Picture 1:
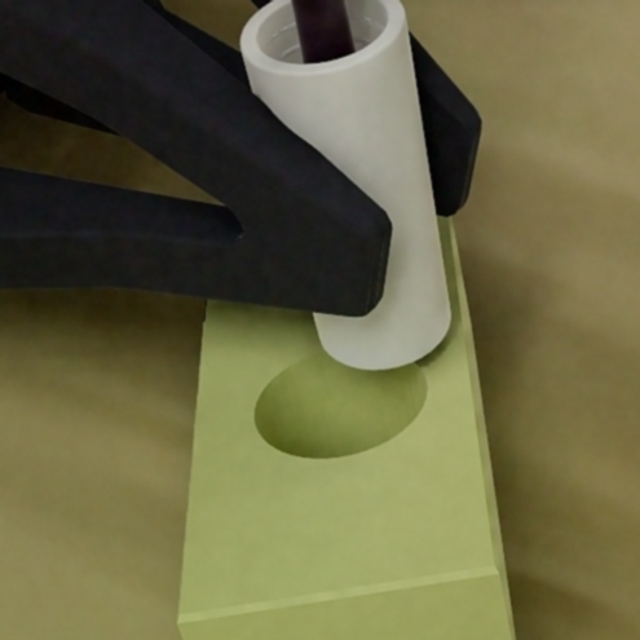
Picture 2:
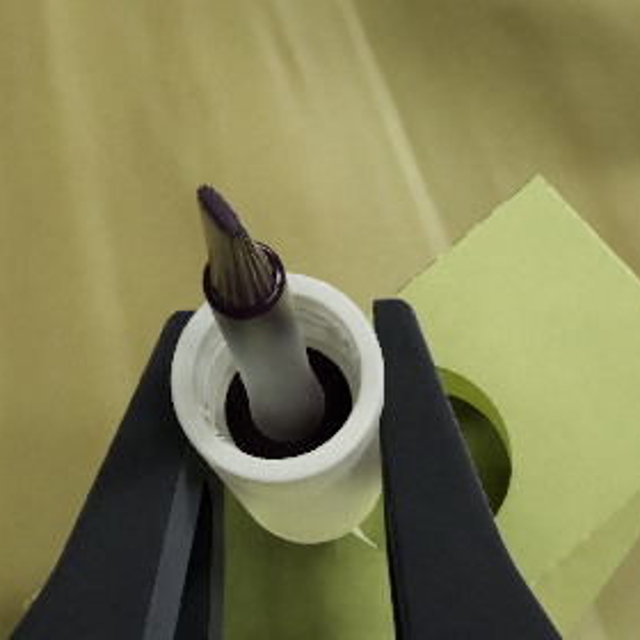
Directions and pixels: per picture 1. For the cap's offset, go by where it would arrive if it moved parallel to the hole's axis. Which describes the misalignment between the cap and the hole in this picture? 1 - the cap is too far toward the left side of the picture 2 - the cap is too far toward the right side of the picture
2

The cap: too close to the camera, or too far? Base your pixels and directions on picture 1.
Too far

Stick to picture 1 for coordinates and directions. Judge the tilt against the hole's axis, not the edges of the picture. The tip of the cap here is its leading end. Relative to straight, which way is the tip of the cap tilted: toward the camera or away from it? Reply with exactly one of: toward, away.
away

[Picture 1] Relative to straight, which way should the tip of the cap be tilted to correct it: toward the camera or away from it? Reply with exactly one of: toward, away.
toward
